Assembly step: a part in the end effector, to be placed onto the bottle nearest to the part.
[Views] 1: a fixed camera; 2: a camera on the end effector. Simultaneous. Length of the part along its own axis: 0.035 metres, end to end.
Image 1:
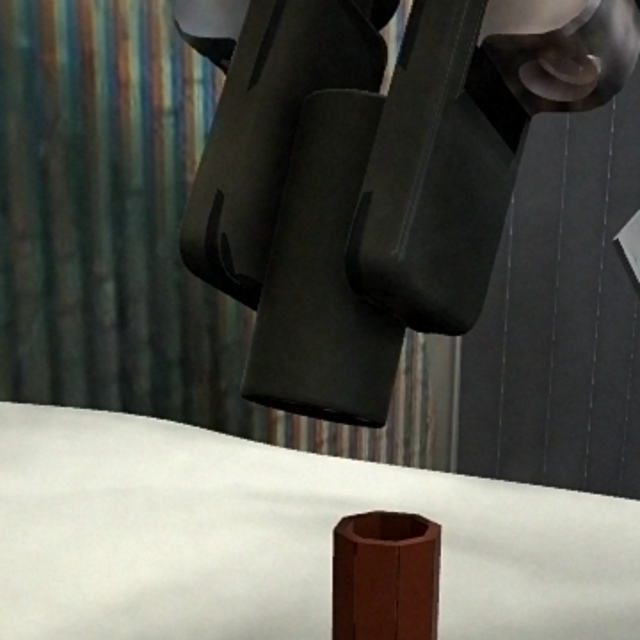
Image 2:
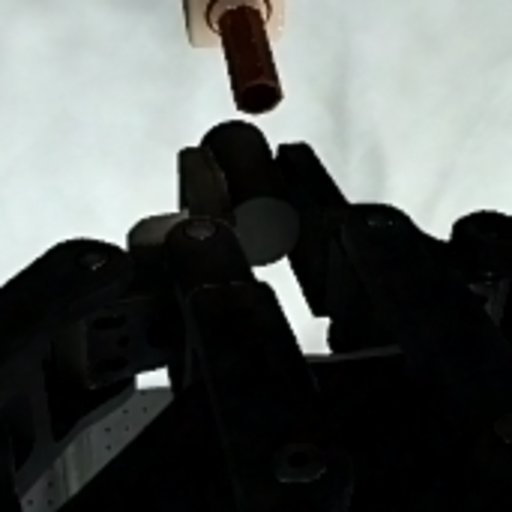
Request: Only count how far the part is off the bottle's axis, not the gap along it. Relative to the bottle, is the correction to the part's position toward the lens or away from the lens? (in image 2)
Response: Toward the lens
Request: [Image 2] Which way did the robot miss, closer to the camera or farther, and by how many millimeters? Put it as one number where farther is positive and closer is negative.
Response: +2.1 mm
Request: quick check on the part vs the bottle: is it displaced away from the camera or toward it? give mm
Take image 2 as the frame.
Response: away from the camera, 2.1 mm
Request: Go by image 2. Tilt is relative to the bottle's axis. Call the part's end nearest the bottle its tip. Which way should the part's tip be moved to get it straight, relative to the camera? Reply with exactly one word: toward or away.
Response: toward
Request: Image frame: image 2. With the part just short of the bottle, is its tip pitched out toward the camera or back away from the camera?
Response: Back away from the camera
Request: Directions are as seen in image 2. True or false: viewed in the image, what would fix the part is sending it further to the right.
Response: True
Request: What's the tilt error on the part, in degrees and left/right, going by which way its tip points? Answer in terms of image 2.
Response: 5° left
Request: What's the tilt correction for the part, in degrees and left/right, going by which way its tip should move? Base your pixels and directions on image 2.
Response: 5° right
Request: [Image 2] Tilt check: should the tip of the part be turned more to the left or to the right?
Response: right
